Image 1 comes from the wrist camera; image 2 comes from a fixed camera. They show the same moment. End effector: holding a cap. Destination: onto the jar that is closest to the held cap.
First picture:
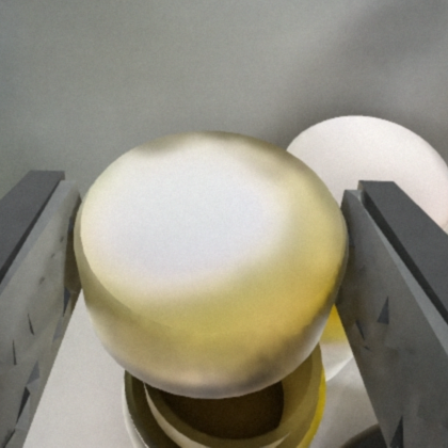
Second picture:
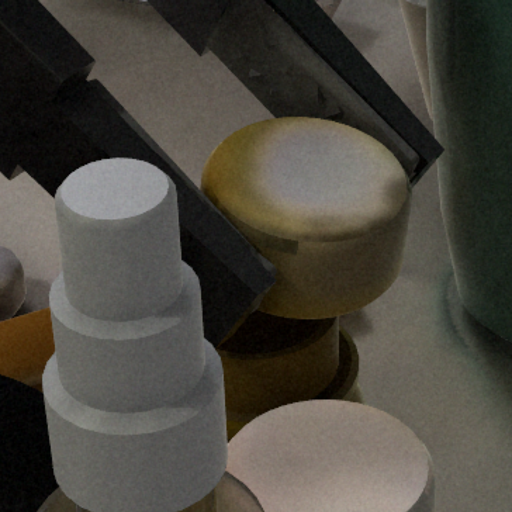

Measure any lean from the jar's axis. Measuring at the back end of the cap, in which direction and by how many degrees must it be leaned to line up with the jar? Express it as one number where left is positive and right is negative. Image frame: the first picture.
-2°
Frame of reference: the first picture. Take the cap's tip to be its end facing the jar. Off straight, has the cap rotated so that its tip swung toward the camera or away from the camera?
Toward the camera
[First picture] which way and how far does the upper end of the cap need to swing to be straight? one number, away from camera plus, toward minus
-8°
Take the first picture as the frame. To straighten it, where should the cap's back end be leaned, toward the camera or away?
It should be leaned toward the camera.
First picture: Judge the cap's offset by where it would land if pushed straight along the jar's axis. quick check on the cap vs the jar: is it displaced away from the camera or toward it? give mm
away from the camera, 4.8 mm
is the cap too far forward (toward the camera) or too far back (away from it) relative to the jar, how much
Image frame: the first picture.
too far back, 4.8 mm
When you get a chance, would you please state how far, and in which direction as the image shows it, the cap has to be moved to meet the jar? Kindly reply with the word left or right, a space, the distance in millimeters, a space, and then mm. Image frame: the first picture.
right 5.1 mm
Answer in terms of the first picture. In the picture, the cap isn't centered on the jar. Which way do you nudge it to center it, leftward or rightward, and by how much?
Rightward, 5.1 mm
